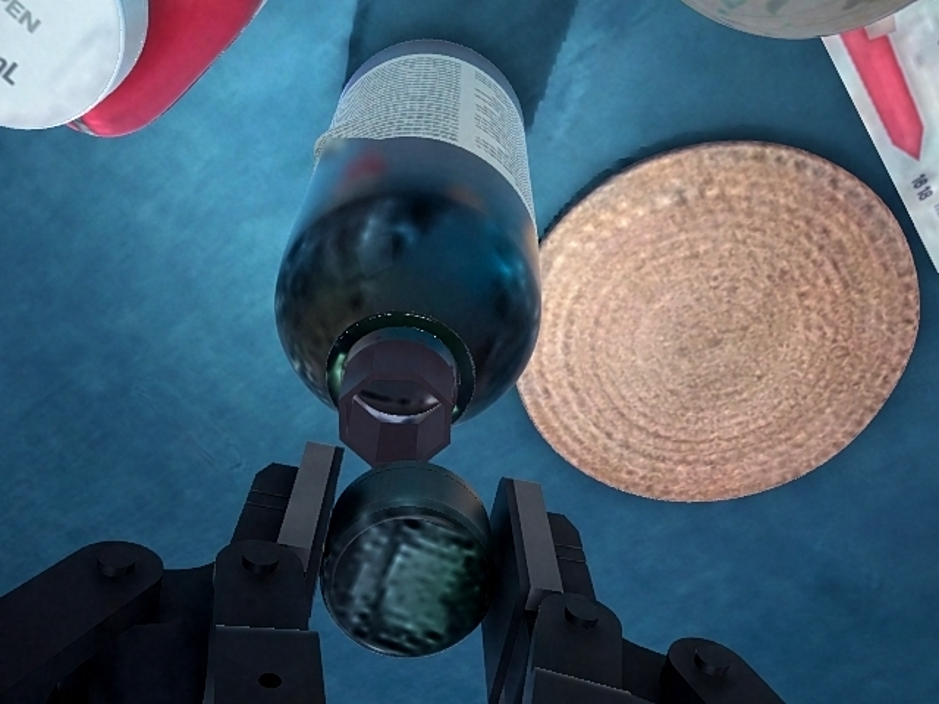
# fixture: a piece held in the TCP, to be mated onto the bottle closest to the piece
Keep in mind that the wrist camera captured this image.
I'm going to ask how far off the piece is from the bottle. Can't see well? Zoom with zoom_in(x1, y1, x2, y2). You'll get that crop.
zoom_in(220, 270, 590, 640)
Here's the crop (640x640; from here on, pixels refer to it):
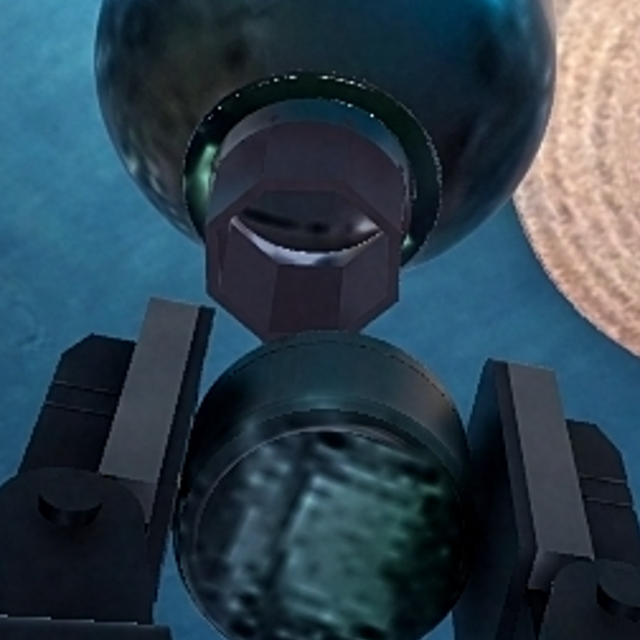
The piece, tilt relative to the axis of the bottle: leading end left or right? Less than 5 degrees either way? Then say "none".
none
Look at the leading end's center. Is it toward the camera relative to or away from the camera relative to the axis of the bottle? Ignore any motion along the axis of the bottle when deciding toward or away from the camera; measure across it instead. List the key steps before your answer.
Leading end at (327,459), bottle at (303,264)
Gap along the axis ≈ 27.6 mm
Pushed straight on, it lands at (341,309)
Its miss has a component of 40.8 px away from the camera
Scale that way ≈ 7.2 px/mm
Offset = 40.8 / 7.2 = 5.7 mm
Answer: away
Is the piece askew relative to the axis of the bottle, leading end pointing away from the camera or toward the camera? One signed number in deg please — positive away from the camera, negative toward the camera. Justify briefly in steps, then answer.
Leading end at (327,459)
10 mm back along its center line: (326,504)
If it were straight, that would be at (322,523)
The difference has a component of 17.8 px toward the camera
At about 7.85 px/mm, that's 17.8 / 7.85 = 2.3 mm
Its rear end leans asin(2.3 / 10) = 13° that way, so its leading end points away from the camera
Answer: 13
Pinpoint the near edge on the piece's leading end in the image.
(341,328)
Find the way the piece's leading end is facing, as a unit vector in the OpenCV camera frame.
[-0.04, -0.28, 0.96]
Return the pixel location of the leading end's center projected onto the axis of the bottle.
(285,411)
